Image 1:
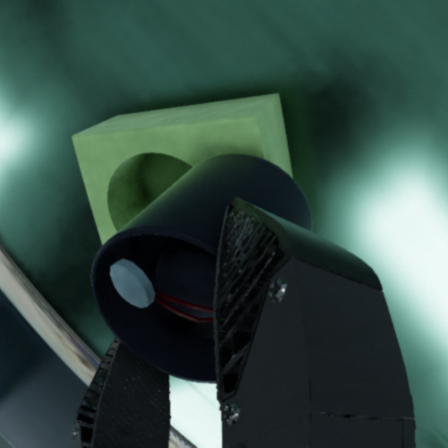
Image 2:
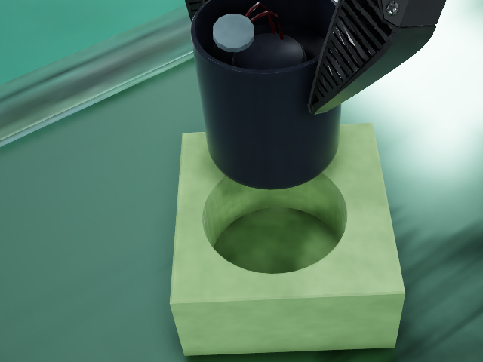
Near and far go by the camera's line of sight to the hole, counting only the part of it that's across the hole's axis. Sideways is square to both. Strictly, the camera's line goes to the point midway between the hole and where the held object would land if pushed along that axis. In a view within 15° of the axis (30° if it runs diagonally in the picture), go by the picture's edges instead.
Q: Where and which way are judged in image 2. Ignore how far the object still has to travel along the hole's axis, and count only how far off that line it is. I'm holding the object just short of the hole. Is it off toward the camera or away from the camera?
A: It's off away from the camera.

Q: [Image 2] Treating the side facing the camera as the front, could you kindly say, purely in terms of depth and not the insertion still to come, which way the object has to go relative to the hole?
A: Toward the front
